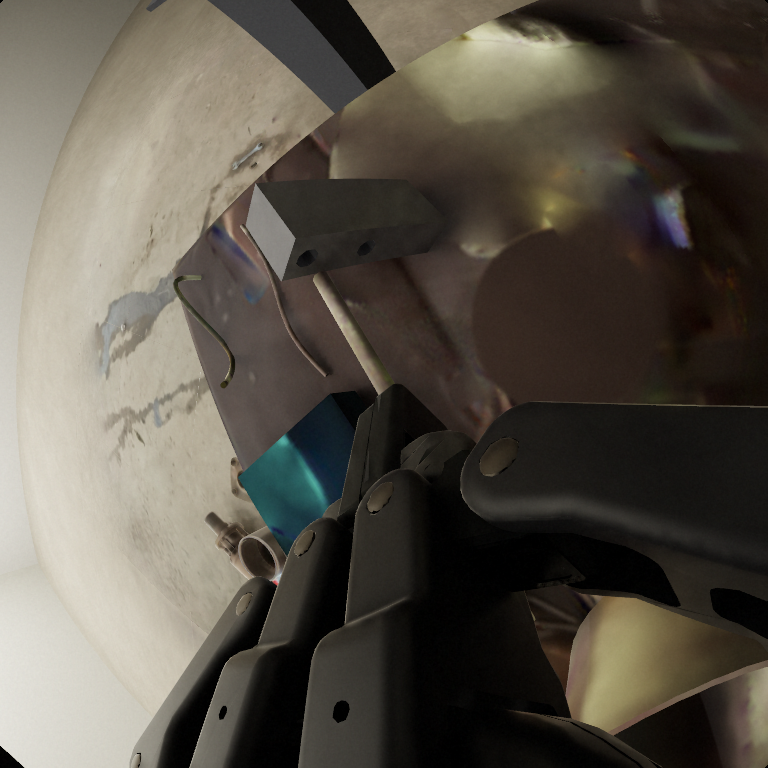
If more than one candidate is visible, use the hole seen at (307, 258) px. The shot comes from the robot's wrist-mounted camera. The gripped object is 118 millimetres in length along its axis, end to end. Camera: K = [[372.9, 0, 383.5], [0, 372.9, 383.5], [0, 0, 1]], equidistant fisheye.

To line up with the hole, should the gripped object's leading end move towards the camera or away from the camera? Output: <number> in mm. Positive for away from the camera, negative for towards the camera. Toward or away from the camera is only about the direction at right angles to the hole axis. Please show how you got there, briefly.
Leading end at (320, 277), hole at (307, 258)
Gap along the axis ≈ 3.2 mm
Pushed straight in, it lands at (315, 270)
Its miss has a component of 14.9 px away from the camera
Scale that way ≈ 1.67 px/mm
Offset = 14.9 / 1.67 = 8.9 mm
Answer: -8.9
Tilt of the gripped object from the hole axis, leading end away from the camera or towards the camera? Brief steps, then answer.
Leading end at (320, 277)
30 mm back along its center line: (360, 344)
If it were straight, that would be at (370, 347)
The difference has a component of 5.7 px towards the camera
At about 1.07 px/mm, that's 5.7 / 1.07 = 5.3 mm
Its rear end leans asin(5.3 / 30) = 10° that way, so its leading end points away from the camera
Answer: away
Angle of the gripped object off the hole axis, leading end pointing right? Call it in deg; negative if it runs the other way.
+4
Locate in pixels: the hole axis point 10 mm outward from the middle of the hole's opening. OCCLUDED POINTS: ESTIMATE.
(323, 280)
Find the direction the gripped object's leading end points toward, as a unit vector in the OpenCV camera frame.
[-0.47, -0.80, 0.38]
